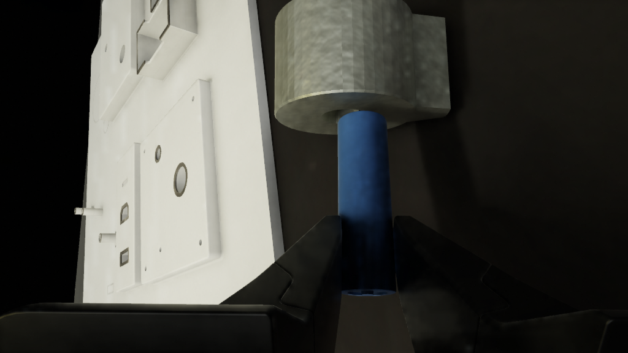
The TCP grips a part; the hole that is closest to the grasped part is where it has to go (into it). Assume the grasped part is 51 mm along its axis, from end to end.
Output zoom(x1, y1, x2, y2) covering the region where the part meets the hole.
zoom(220, 0, 520, 300)
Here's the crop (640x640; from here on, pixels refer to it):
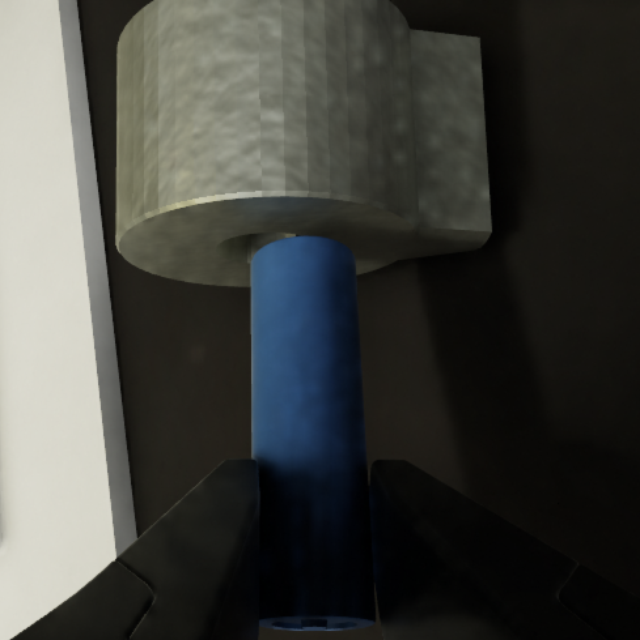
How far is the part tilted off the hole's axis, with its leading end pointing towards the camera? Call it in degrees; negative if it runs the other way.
-13
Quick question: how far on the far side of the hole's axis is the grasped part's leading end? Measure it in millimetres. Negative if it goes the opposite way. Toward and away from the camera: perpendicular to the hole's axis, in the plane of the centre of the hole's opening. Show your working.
Leading end at (302, 256), hole at (266, 249)
Gap along the axis ≈ 3.5 mm
Pushed straight in, it lands at (301, 232)
Its miss has a component of 15.6 px closer to the camera
Scale that way ≈ 2.11 px/mm
Offset = 15.6 / 2.11 = 7.4 mm
Answer: -7.4
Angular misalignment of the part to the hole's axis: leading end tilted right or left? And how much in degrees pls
0 deg
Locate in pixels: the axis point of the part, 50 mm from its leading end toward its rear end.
(314, 623)
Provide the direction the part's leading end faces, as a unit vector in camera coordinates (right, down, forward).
[0.01, -0.93, 0.37]
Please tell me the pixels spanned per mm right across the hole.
6.7
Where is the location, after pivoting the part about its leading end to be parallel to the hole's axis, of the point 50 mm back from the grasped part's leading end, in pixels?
(312, 623)
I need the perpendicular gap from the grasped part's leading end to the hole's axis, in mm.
9.0 mm
